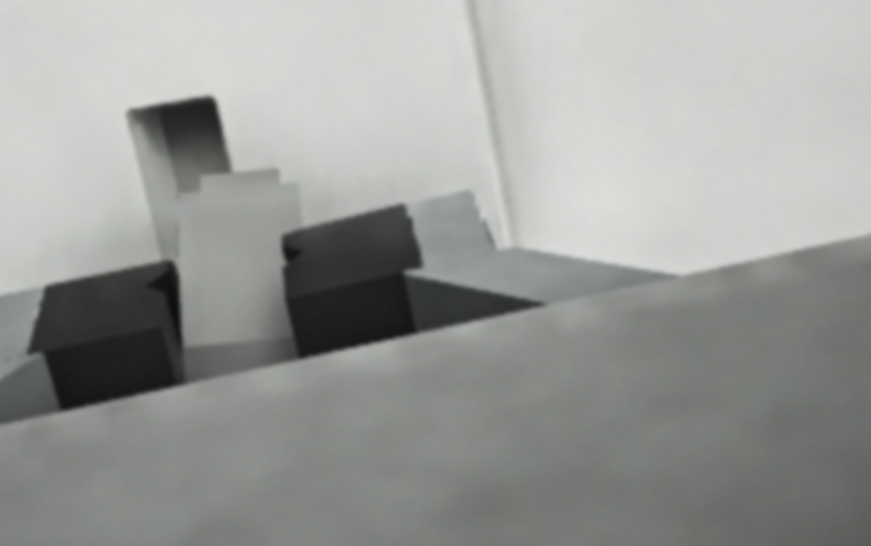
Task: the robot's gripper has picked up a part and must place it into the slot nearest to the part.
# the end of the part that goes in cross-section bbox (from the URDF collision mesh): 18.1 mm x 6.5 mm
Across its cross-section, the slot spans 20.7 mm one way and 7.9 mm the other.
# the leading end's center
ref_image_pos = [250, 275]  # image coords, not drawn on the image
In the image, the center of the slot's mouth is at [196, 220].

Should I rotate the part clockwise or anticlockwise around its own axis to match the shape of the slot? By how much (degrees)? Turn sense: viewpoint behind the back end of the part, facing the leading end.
6.9 deg anticlockwise

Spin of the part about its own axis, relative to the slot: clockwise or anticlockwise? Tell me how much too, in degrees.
6.9 deg clockwise

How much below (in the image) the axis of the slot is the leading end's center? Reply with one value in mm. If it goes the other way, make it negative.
+3.4

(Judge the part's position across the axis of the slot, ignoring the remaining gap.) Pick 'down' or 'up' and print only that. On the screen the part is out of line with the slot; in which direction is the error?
down

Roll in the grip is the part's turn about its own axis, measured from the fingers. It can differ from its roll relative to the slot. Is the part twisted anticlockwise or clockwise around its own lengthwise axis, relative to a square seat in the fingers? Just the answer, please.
clockwise

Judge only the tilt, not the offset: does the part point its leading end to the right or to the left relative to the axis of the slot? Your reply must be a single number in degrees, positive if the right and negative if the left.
-11.1

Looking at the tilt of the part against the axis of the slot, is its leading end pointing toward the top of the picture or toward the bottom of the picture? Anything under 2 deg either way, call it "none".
none

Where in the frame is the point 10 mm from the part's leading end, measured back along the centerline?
[251, 320]

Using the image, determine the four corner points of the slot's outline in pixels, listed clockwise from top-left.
[124, 111], [214, 95], [267, 326], [179, 339]

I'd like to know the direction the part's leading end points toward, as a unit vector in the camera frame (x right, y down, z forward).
[0.00, -0.35, 0.94]

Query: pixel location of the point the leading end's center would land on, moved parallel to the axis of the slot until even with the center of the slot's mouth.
[257, 262]

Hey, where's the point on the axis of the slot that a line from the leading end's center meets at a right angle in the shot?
[188, 232]
